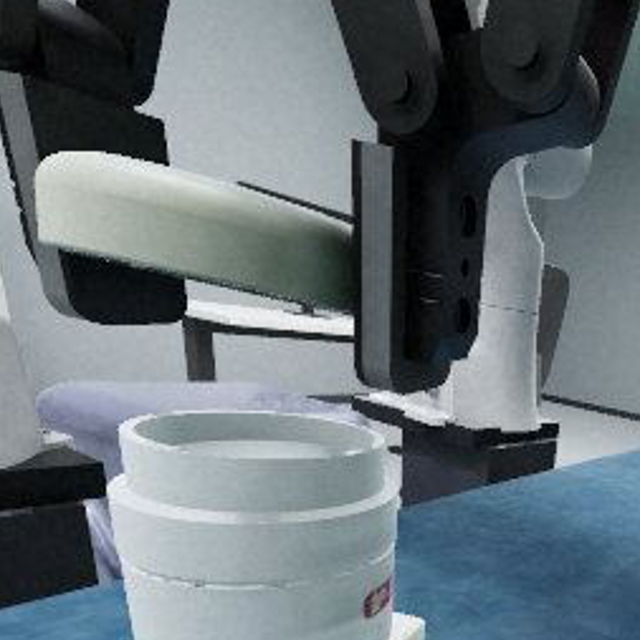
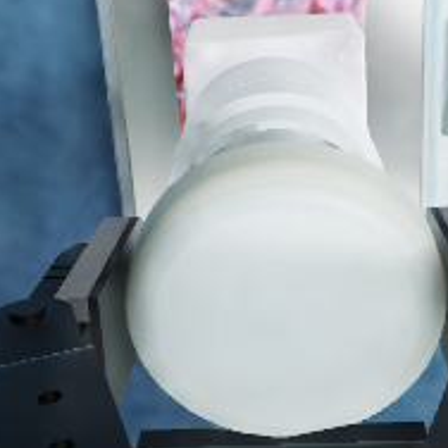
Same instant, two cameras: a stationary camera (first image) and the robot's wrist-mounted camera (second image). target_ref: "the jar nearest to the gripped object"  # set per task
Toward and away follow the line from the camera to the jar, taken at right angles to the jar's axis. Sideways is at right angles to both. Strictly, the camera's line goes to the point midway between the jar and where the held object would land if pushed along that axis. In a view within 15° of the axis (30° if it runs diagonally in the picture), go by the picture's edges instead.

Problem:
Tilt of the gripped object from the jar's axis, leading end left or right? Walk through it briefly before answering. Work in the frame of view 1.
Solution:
Leading end at [254, 293]
10 mm back along its center line: [256, 235]
If it were straight, that would be at [251, 234]
The difference has a component of 5.6 px right
At about 6.8 px/mm, that's 5.6 / 6.8 = 0.8 mm
Its back end leans asin(0.8 / 10) = 5° that way, so its leading end points left
=> Left
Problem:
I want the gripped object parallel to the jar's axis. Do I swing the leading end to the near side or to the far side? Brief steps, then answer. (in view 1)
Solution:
If it were straight, the gripped object would be seen about 89° from end-on
It's seen about 91° from end-on
Its back end leans 91 - 89 = 2° to the far side, so its leading end points to the near side
=> Far side
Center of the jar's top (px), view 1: [265, 431]
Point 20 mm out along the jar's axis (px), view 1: [259, 328]
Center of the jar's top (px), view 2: [279, 218]
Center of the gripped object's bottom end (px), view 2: [285, 277]
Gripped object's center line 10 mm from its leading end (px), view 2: [286, 310]
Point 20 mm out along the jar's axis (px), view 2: [282, 262]
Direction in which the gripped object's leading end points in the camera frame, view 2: [-0.01, -0.42, 0.91]
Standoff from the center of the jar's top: 26.2 mm
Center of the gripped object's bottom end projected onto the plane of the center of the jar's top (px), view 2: [280, 216]
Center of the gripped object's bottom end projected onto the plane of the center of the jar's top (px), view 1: [263, 431]
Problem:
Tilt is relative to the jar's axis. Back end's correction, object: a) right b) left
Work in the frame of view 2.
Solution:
a
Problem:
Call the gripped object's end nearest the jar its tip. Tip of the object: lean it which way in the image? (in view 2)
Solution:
Left
